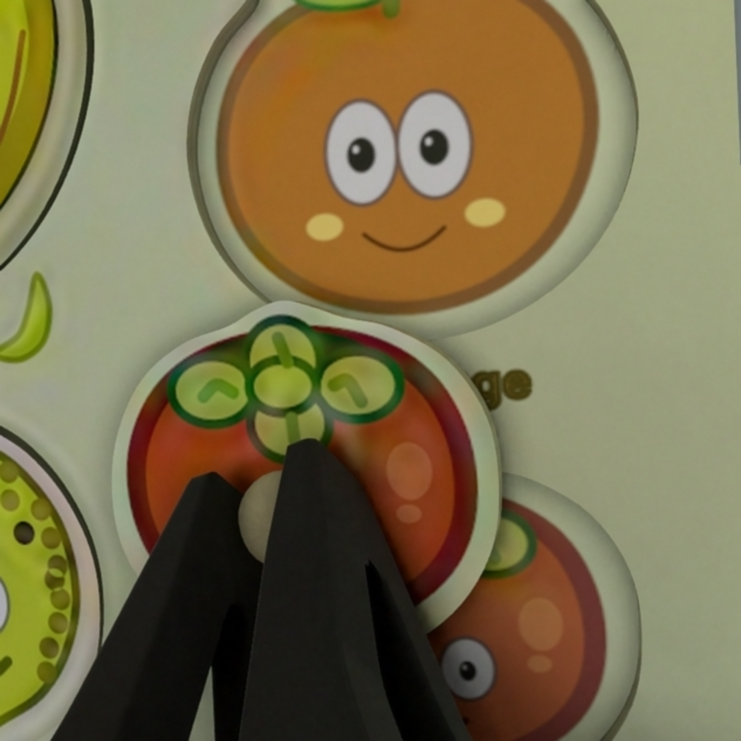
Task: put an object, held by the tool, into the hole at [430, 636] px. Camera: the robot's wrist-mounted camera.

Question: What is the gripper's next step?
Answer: Swing the object's rear end 2 degrees to the right, pivoting on its leading end. Shift the object 17.2 mm to the right and 20.9 mm toward the bottom of the picture. Then push it straight in.
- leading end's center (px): x=302, y=480
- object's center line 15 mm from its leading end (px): x=260, y=505
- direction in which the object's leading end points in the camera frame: [0.25, -0.07, 0.97]
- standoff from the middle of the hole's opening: 2.3 mm
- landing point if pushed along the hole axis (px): x=307, y=477
